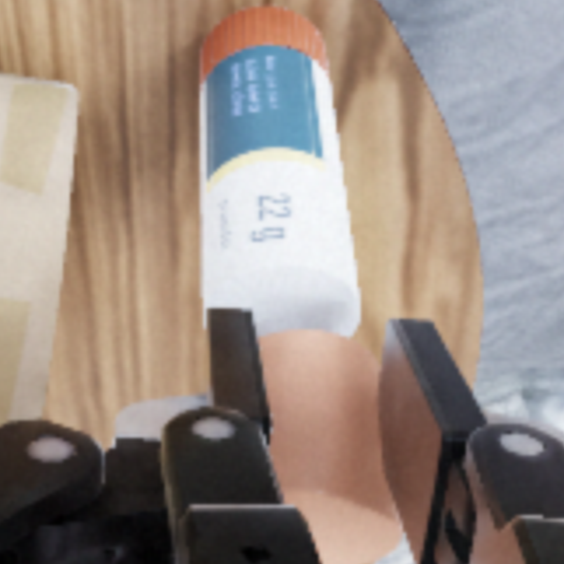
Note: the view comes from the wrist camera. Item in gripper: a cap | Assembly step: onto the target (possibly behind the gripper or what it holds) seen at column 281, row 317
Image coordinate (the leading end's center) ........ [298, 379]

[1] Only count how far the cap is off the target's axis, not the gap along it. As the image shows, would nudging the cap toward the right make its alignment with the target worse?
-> Yes

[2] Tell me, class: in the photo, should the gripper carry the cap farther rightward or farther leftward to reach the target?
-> It should carry it farther leftward.

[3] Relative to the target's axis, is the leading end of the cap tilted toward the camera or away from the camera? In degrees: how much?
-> 0.2 degrees toward

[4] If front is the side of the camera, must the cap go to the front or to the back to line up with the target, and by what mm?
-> To the front, 7 mm.

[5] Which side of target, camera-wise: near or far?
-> Far.
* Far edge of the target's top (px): [285, 366]
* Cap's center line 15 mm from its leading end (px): [304, 455]
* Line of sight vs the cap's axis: 53.7 degrees
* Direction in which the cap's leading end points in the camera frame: [0.02, -0.74, 0.68]
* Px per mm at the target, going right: 5.9
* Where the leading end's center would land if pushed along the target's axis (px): [295, 341]
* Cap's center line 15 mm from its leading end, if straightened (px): [305, 455]
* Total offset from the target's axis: 7 mm
